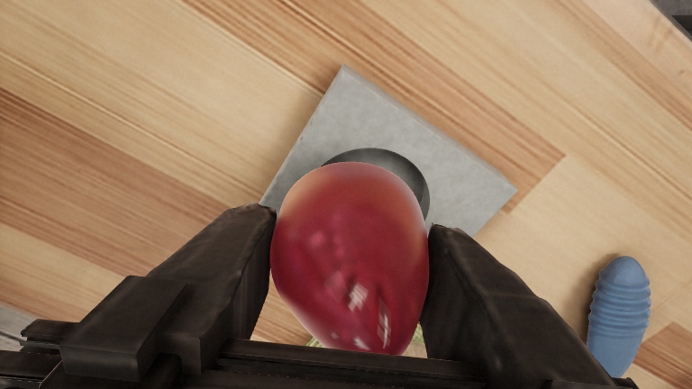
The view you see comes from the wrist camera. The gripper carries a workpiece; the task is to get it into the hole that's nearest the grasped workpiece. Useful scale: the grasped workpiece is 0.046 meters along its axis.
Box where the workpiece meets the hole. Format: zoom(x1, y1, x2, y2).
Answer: zoom(210, 20, 560, 370)
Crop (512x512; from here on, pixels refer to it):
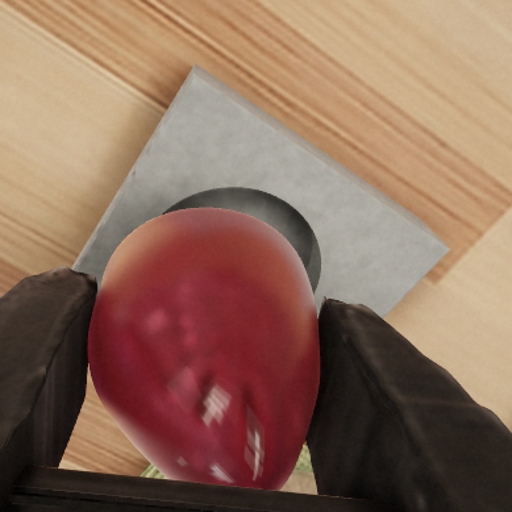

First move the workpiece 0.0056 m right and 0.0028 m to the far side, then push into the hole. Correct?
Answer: Yes. It's already straight, so go ahead.
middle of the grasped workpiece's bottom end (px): [204, 300]
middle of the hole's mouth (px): [228, 272]
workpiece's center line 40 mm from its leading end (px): [200, 458]
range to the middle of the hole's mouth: 12.0 cm
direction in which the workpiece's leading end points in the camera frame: [0.02, -0.45, 0.89]
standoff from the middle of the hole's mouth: 0.0168 m
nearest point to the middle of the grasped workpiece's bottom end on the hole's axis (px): [231, 311]
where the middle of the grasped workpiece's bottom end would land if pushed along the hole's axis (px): [204, 263]
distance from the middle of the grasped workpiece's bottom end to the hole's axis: 0.0062 m
